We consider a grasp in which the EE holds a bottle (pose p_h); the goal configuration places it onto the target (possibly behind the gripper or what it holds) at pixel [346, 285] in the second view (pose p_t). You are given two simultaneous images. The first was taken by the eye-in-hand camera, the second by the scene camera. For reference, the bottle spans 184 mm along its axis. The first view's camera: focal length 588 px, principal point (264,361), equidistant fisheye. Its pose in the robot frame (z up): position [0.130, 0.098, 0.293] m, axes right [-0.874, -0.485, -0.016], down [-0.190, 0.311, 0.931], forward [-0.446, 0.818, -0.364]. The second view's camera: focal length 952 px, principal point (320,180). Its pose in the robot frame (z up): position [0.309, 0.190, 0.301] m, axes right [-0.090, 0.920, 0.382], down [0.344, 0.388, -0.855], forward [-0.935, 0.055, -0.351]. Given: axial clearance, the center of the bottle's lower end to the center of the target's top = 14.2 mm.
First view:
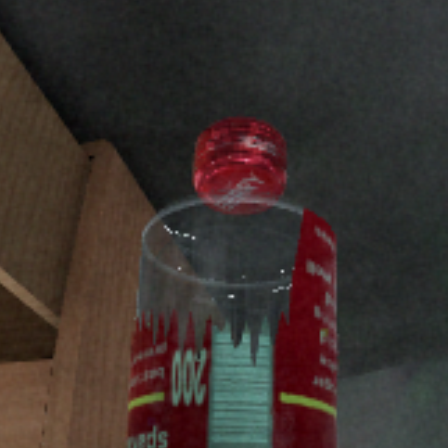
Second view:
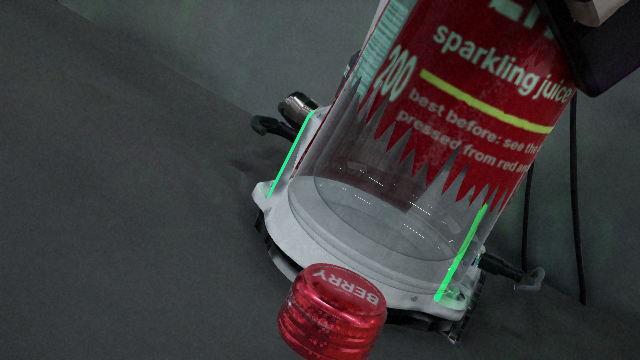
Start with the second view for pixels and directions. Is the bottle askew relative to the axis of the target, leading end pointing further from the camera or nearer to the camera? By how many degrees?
nearer, 3 degrees
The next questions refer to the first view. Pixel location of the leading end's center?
(238,234)
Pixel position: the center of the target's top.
(239,192)
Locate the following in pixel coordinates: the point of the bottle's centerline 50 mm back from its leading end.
(231,409)
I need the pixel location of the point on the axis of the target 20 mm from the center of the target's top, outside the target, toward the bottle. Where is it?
(236,250)
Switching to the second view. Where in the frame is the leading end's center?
(368,242)
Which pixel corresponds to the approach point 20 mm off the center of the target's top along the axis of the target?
(375,225)
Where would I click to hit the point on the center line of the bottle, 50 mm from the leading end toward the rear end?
(459,83)
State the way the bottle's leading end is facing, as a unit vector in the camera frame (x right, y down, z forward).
[-0.45, 0.84, 0.31]
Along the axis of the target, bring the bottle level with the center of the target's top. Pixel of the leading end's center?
(348,285)
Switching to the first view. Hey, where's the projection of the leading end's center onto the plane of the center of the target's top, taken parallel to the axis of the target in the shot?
(240,194)
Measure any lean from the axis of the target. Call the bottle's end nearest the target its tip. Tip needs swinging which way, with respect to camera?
Away from the camera.
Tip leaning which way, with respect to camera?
Toward the camera.
